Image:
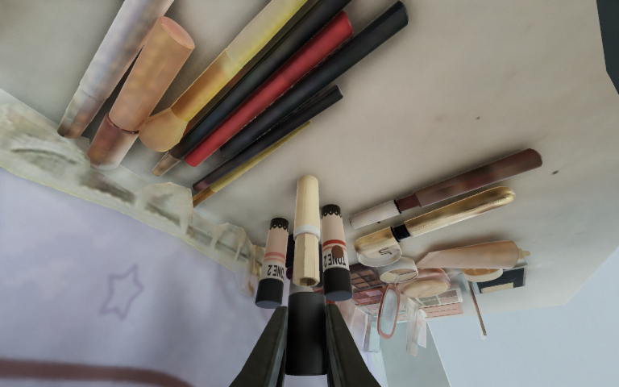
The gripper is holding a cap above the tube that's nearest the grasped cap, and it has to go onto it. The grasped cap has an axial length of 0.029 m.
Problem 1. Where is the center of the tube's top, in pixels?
[306, 282]
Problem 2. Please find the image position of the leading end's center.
[306, 295]
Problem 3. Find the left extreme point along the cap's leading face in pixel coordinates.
[288, 295]
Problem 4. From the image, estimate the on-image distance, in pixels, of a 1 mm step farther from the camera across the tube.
0.7
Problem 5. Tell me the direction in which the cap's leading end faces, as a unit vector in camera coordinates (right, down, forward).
[0.00, -0.78, 0.62]
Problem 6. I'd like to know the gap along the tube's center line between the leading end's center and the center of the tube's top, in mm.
6.4 mm
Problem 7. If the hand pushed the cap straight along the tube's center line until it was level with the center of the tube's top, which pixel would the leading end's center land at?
[307, 282]
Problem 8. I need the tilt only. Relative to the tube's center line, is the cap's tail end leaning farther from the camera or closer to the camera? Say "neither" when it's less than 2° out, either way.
Farther
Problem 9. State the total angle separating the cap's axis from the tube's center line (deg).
7°
